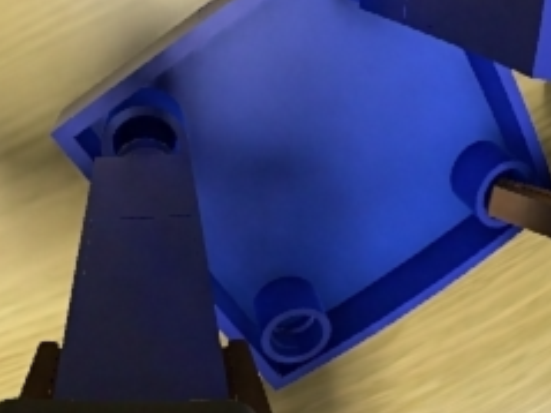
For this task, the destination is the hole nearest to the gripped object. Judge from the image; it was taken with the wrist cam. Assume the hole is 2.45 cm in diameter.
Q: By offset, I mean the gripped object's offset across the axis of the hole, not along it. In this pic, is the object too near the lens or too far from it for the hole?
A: Too far
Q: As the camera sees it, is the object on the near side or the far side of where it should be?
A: the far side
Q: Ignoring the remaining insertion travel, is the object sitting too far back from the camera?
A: Yes.
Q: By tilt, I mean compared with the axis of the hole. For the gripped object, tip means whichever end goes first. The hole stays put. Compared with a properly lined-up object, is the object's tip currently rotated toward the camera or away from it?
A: The tip is rotated 4° toward the camera.
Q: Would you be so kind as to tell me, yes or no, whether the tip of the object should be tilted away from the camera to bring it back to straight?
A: Yes
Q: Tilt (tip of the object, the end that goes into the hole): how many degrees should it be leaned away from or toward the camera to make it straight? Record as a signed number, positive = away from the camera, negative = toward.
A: 4°
